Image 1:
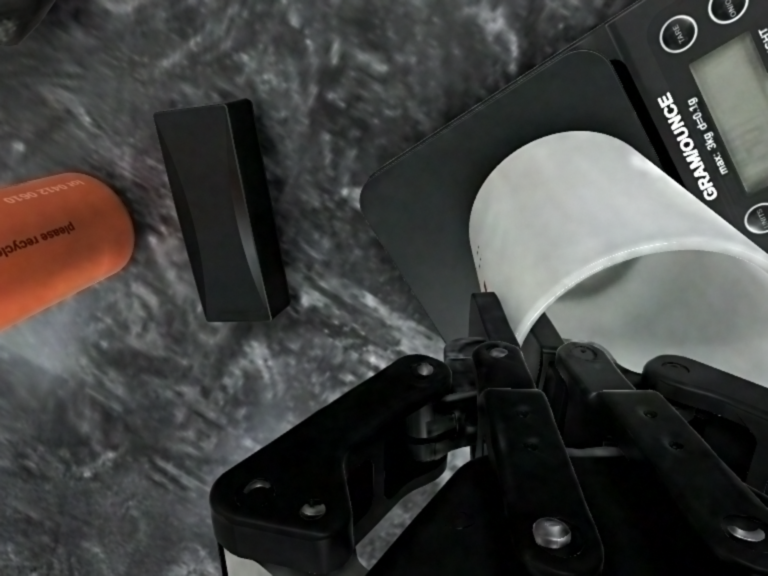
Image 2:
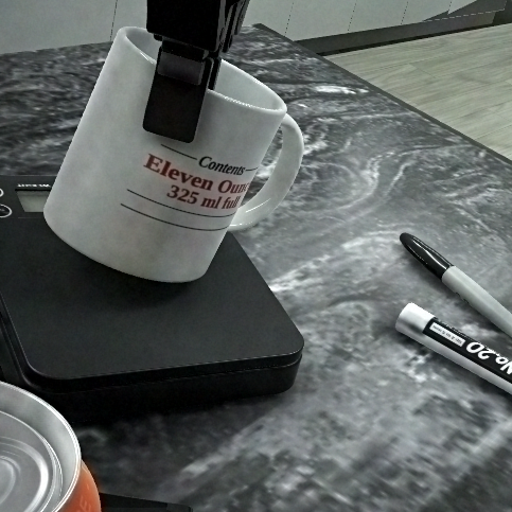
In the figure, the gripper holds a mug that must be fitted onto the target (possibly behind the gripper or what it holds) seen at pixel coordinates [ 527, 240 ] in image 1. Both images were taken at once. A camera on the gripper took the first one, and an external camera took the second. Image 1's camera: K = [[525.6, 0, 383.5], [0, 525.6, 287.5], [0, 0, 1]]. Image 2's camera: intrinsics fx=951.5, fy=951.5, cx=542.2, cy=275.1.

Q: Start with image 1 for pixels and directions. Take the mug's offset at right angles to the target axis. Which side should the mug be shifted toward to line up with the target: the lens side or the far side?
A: the far side

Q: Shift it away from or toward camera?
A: Away

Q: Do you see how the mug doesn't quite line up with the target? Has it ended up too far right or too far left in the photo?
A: It's ended up too far right.

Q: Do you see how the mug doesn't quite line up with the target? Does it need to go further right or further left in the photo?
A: It needs to go further left.

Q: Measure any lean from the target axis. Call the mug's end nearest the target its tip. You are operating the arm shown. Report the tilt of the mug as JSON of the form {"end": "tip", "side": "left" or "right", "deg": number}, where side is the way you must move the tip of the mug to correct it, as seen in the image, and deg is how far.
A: {"end": "tip", "side": "right", "deg": 8.2}

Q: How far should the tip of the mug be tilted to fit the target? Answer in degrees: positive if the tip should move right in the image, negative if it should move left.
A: +8.2°

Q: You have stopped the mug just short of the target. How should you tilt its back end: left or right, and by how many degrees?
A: Left, 8.2°

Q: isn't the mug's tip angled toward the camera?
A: yes

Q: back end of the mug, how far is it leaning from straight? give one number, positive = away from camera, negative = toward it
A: +13.0°
